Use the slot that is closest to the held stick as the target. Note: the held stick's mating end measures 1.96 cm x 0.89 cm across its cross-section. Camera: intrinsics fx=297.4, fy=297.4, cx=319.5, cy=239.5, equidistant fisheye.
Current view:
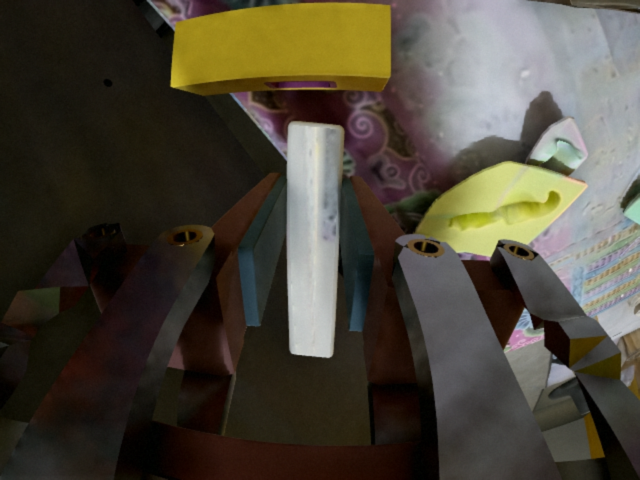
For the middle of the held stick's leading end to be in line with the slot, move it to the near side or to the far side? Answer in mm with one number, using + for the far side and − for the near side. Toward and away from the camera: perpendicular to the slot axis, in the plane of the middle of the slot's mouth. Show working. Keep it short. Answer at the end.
Leading end at (315, 122), slot at (301, 84)
Gap along the axis ≈ 14.7 mm
Pushed straight in, it lands at (316, 82)
Its miss has a component of 2.6 px to the near side
Scale that way ≈ 0.55 px/mm
Offset = 2.6 / 0.55 = 4.7 mm
Answer: 4.7

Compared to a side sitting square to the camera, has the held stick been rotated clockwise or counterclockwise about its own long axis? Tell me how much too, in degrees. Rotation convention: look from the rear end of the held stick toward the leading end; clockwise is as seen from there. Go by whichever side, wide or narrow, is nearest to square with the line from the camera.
3° counterclockwise

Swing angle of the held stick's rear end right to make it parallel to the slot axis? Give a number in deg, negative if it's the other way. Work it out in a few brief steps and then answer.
Leading end at (315, 122)
50 mm back along its center line: (311, 255)
If it were straight, that would be at (312, 255)
The difference has a component of 1.2 px left
At about 2.59 px/mm, that's 1.2 / 2.59 = 0.5 mm
Its rear end leans asin(0.5 / 50) = 1° that way, so its leading end points right
Answer: 1

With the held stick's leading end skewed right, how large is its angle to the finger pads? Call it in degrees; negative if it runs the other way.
0

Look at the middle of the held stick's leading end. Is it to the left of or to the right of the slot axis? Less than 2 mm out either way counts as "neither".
Right

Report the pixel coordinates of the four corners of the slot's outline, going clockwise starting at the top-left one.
(269, 82), (328, 81), (330, 87), (276, 87)

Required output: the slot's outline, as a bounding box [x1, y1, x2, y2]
[269, 81, 330, 87]

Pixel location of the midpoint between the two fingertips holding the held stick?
(314, 203)

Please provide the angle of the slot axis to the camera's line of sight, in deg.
78

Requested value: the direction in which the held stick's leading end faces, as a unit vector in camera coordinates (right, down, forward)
[0.04, -0.95, -0.30]

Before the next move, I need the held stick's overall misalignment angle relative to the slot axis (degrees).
1
